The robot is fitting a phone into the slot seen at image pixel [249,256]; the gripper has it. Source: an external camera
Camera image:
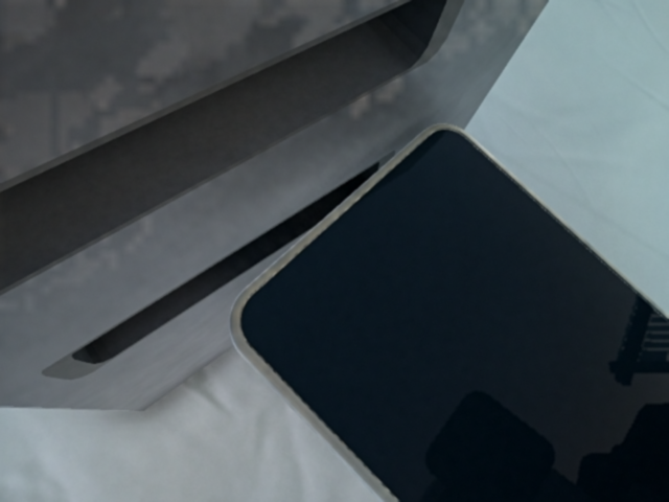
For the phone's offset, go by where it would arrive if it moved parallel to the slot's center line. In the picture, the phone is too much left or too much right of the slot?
Too much right

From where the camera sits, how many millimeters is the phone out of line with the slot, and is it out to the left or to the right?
25.1 mm, to the right

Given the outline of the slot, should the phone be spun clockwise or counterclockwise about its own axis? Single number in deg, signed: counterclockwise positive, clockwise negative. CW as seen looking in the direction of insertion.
1

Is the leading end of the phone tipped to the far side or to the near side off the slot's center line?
Near side

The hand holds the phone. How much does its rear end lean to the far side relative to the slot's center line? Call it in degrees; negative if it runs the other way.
7

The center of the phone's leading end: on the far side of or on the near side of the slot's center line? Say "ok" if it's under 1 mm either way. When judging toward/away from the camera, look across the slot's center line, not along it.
Near side

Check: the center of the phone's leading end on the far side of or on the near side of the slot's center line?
Near side
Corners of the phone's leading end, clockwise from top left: (224, 303), (436, 117), (421, 139), (227, 312)
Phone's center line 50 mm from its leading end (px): (497, 358)
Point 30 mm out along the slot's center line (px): (322, 353)
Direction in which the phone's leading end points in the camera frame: [-0.71, -0.70, 0.10]
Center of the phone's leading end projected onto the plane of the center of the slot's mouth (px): (325, 187)
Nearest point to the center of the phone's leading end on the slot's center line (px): (264, 275)
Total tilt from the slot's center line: 9 degrees
